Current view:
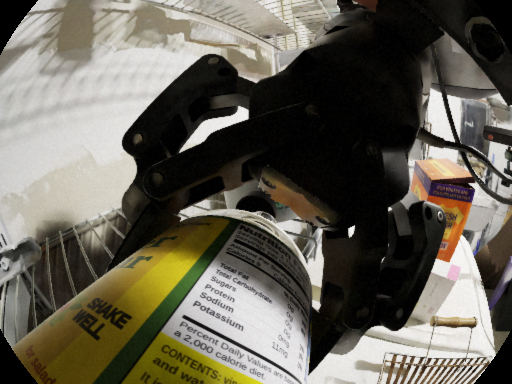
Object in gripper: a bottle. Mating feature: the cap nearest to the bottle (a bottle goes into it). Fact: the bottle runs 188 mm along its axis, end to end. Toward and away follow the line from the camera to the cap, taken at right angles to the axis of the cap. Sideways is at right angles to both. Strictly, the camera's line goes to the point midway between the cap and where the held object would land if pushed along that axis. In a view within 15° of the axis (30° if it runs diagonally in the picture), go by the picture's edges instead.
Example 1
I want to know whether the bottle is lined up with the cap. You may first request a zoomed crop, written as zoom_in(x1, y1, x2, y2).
zoom_in(150, 160, 330, 340)
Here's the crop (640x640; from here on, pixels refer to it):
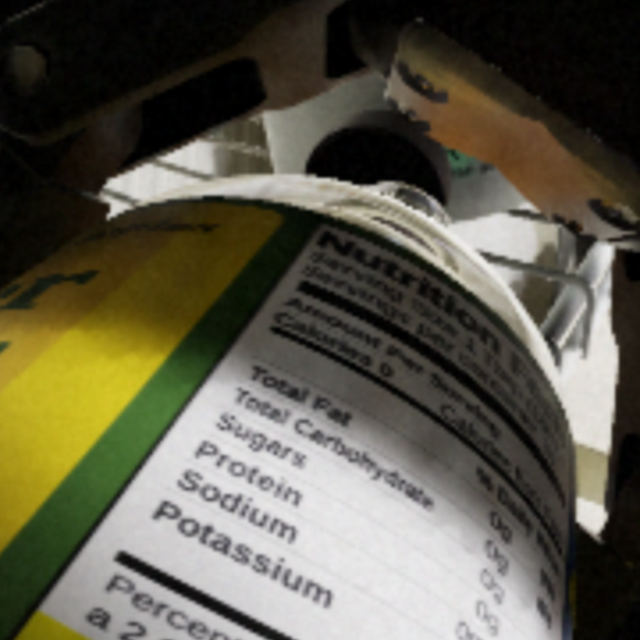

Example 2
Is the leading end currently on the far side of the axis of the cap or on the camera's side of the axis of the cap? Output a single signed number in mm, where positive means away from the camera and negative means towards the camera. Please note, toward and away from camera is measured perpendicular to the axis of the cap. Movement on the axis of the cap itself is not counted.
3

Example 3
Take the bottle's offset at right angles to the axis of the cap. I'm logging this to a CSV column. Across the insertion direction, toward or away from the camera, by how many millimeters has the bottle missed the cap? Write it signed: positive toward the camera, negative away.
-3

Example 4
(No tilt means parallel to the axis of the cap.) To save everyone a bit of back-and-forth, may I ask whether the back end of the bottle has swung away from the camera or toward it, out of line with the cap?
Toward
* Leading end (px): (394, 238)
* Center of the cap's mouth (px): (371, 194)
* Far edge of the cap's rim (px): (345, 241)
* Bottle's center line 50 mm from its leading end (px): (316, 383)
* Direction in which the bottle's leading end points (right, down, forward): [0.24, -0.25, 0.94]
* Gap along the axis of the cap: 5 mm
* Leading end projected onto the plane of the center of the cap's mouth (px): (400, 226)
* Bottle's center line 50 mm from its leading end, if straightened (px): (301, 411)
